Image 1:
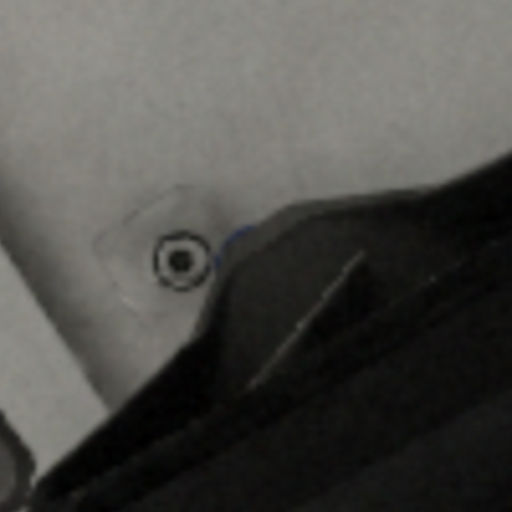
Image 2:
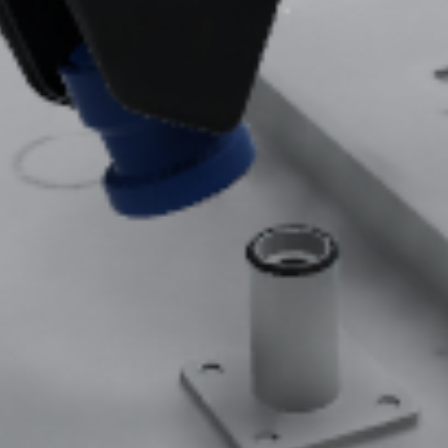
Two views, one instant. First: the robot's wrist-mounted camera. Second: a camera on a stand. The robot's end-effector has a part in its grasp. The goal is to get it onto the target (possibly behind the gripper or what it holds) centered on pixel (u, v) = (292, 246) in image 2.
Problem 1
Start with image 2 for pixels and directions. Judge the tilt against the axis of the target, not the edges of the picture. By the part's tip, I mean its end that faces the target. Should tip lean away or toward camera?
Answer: away

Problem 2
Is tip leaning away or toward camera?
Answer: toward

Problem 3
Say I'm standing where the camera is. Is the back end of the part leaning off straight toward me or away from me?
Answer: Away

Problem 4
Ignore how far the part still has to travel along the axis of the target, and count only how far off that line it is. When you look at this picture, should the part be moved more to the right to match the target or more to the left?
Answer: right

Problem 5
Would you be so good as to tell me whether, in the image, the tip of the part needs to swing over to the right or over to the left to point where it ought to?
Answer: It needs to swing 18° over to the left.

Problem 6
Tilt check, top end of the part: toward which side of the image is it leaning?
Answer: Left

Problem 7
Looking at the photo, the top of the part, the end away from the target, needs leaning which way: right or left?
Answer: right

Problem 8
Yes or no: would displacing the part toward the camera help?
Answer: Yes

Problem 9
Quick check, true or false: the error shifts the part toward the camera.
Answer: False

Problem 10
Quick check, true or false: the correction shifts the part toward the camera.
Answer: True
